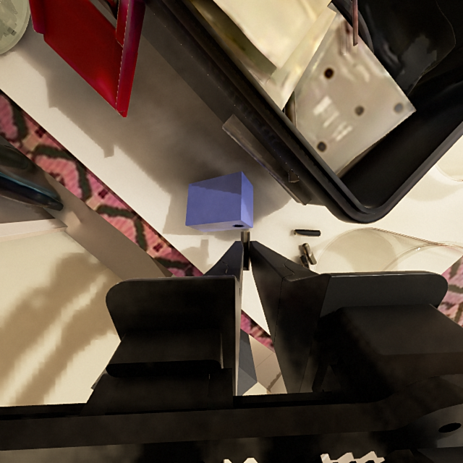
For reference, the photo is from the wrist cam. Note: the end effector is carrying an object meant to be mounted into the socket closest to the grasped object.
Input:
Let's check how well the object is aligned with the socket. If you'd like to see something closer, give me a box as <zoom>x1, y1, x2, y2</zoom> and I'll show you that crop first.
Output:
<zoom>190, 200, 290, 300</zoom>
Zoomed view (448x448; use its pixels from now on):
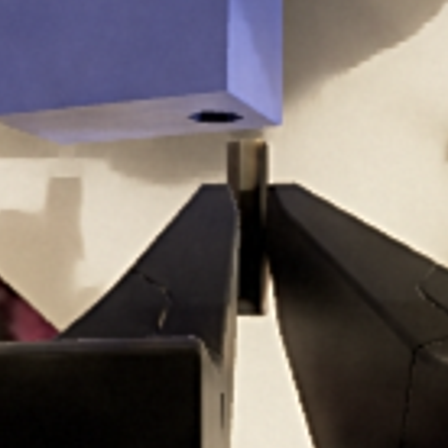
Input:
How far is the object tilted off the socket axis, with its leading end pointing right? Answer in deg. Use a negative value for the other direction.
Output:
-0.5
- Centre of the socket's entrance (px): (215, 117)
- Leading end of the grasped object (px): (247, 141)
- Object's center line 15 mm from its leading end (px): (247, 240)
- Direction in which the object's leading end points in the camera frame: [0.02, -0.98, 0.18]
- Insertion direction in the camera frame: [0.03, -0.98, 0.21]
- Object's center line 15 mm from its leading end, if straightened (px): (246, 239)
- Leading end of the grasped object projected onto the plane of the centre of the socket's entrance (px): (247, 124)
